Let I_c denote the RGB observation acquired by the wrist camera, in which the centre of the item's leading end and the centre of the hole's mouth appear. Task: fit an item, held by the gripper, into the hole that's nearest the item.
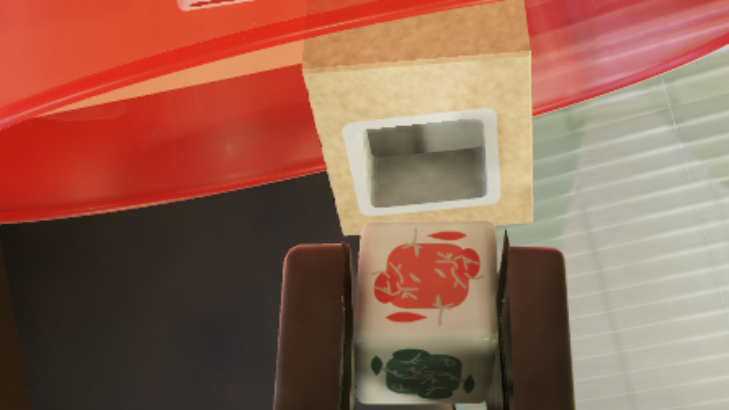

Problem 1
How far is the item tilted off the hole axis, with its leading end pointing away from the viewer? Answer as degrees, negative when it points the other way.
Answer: -1
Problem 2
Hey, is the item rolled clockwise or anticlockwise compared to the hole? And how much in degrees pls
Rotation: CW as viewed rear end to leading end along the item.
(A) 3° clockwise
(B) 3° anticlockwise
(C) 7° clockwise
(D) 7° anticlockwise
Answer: C
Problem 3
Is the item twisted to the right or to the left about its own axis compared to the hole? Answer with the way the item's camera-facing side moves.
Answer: Right
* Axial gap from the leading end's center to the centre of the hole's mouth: 19 mm
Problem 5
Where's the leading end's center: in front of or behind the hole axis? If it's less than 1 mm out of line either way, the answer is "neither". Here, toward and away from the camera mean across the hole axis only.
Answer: In front
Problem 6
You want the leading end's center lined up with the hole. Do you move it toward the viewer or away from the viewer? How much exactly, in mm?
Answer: Away, 6 mm
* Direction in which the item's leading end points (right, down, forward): [0.01, -0.75, 0.66]
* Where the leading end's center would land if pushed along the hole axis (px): [423, 138]
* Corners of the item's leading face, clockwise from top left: [361, 213], [496, 216], [486, 292], [363, 290]
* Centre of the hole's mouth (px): [424, 165]
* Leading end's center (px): [426, 255]
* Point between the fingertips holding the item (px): [423, 279]
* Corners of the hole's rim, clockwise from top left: [354, 127], [483, 117], [488, 200], [371, 208]
